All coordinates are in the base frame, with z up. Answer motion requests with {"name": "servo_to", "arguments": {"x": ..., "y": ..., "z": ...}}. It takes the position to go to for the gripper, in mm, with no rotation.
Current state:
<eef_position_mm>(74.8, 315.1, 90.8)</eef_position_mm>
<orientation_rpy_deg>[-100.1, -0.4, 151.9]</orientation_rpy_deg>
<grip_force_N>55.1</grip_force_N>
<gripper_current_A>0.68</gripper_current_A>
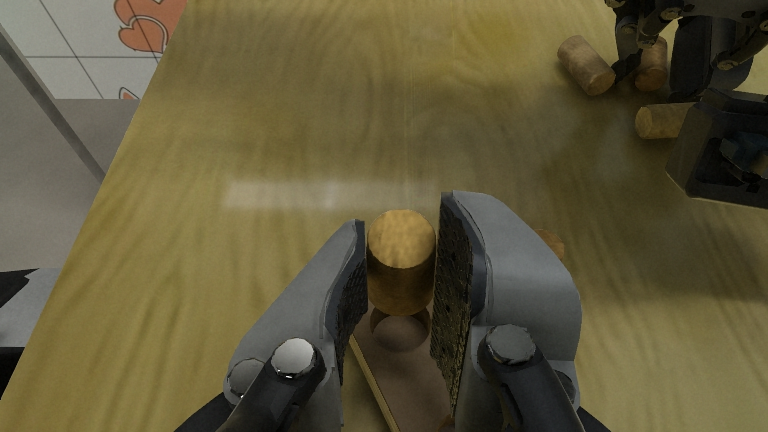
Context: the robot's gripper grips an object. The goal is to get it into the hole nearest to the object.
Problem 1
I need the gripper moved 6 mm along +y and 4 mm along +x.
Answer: {"name": "servo_to", "arguments": {"x": 78.8, "y": 321.1, "z": 90.8}}
